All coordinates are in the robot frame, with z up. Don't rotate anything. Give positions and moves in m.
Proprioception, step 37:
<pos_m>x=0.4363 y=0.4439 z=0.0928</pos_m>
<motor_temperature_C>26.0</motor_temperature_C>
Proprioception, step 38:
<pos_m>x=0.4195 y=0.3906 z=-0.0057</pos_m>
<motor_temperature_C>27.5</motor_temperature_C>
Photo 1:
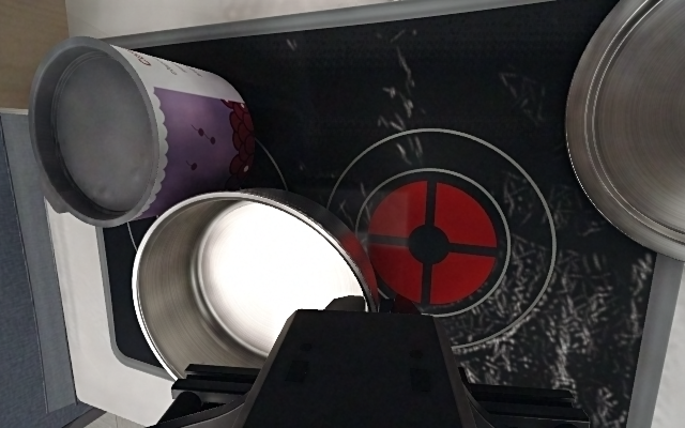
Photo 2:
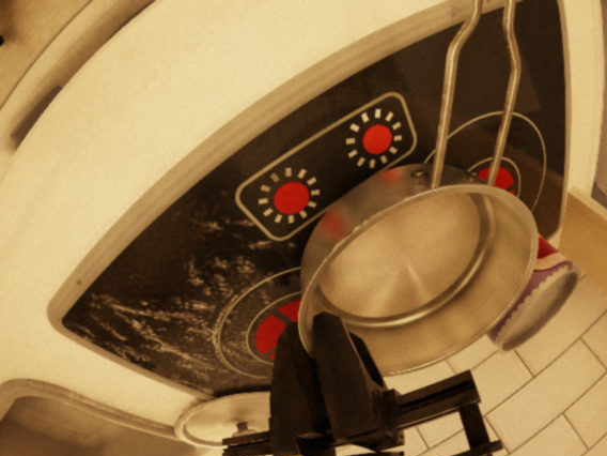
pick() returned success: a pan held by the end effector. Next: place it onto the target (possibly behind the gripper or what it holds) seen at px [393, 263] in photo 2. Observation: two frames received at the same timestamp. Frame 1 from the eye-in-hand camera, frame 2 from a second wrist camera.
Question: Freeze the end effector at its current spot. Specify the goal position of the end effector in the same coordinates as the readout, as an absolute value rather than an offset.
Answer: x=0.4195 y=0.3906 z=-0.0057
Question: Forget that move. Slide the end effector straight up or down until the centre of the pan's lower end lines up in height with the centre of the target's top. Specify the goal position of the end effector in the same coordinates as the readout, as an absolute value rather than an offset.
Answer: x=0.4195 y=0.3906 z=-0.0182
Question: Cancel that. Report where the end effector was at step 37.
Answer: x=0.4363 y=0.4439 z=0.0928
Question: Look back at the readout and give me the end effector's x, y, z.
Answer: x=0.4195 y=0.3906 z=-0.0057
